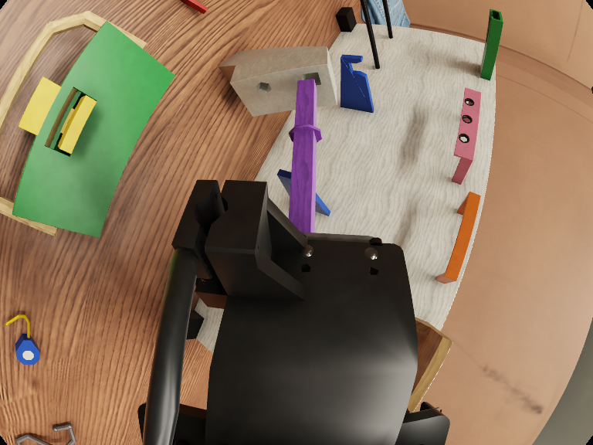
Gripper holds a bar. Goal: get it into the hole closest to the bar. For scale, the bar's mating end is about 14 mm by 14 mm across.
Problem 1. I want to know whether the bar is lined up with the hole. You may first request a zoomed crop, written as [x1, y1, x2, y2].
[260, 40, 360, 140]
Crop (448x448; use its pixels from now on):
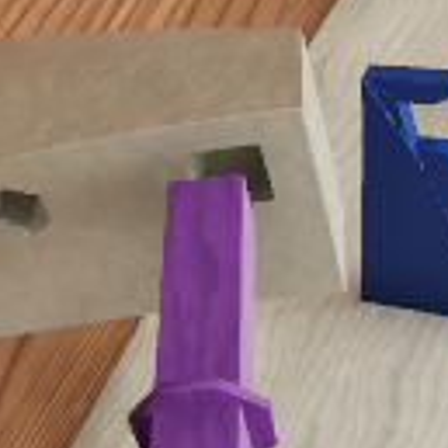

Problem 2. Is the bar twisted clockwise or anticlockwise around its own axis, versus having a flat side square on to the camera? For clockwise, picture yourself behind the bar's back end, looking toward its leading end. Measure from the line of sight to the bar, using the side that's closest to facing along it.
Anticlockwise

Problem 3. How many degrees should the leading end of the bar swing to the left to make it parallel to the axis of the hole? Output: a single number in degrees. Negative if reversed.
-1.1

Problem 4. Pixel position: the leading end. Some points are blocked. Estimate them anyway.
x=212, y=203

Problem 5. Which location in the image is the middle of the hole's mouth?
x=229, y=177

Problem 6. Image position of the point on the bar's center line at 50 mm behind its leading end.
x=205, y=404

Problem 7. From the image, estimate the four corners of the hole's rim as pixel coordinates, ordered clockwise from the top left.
x=180, y=155, x=259, y=143, x=275, y=199, x=200, y=209

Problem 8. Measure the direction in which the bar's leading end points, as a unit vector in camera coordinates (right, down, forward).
[0.05, -0.96, 0.29]

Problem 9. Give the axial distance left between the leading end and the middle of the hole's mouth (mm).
8.3 mm

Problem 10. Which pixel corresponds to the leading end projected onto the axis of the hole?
x=227, y=205

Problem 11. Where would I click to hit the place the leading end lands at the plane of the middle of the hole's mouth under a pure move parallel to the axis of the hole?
x=214, y=175
